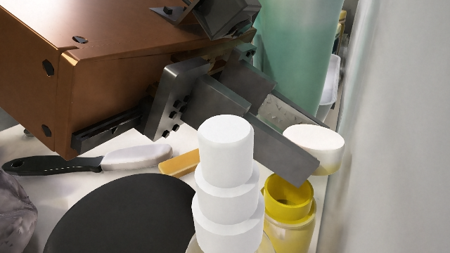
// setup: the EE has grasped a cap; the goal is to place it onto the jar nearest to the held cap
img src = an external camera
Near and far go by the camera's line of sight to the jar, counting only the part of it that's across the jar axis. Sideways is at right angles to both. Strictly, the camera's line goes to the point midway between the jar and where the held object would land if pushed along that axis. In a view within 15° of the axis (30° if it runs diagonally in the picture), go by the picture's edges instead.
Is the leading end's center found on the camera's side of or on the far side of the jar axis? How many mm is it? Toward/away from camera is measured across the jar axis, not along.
11 mm to the far side

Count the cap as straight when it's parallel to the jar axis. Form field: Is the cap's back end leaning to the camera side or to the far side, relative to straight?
The back end leans 10° to the far side.

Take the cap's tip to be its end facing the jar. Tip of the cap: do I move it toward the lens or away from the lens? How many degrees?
Away from the lens, 10°

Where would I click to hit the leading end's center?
(309, 159)

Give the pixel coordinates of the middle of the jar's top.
(288, 188)

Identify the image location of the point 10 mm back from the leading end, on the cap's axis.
(312, 142)

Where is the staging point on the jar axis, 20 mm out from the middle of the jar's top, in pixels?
(292, 159)

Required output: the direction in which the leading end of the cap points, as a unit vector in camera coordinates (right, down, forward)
[-0.04, 0.91, 0.42]

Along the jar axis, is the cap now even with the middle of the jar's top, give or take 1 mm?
No

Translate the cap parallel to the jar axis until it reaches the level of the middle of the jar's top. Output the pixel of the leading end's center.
(305, 176)

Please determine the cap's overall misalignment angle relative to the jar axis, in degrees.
10
